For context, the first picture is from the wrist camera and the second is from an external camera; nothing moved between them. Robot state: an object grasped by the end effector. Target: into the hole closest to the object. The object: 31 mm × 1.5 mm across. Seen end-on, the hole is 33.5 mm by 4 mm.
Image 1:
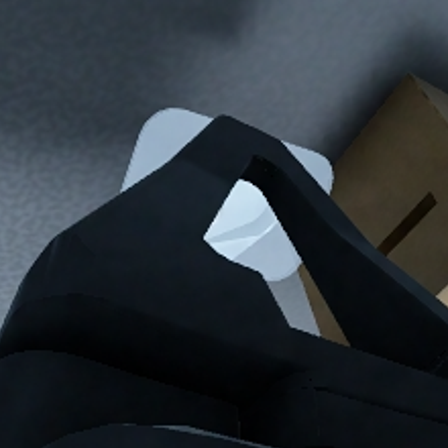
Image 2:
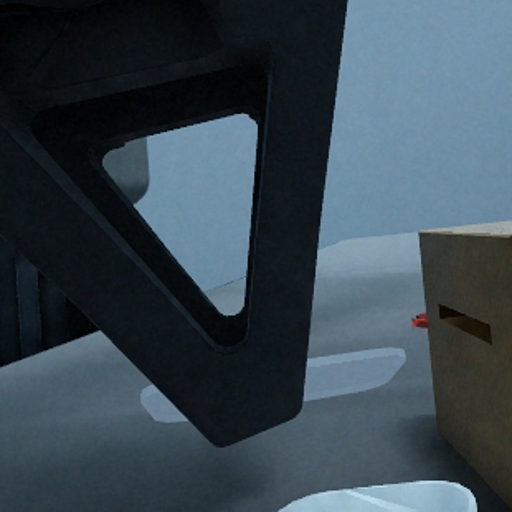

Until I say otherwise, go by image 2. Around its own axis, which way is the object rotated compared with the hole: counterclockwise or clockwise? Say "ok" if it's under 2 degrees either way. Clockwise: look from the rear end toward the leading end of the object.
counterclockwise

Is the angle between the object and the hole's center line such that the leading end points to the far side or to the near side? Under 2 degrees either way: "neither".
neither

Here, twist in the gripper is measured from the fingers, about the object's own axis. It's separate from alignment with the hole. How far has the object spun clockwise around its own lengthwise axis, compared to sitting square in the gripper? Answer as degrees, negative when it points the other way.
-27

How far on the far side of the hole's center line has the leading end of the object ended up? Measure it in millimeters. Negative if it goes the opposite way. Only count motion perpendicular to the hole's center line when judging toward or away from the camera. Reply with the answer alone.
-3.1

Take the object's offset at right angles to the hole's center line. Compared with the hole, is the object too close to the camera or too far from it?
Too close

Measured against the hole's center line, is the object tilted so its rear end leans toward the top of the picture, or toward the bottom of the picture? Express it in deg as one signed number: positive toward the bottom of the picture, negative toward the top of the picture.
-1
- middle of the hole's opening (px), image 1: (387, 245)
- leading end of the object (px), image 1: (315, 223)
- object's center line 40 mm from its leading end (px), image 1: (159, 184)
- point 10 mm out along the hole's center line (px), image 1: (358, 236)
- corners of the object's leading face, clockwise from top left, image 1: (333, 171), (337, 173), (297, 274), (293, 271)
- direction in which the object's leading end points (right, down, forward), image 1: [0.88, 0.21, 0.43]
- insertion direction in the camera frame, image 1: [0.87, 0.24, 0.43]
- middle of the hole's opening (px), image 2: (461, 321)
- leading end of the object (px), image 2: (396, 367)
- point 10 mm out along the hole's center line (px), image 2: (419, 328)
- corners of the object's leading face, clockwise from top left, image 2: (408, 347), (410, 355), (385, 384), (384, 378)
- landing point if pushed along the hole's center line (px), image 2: (472, 354)
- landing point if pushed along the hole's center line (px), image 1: (366, 238)
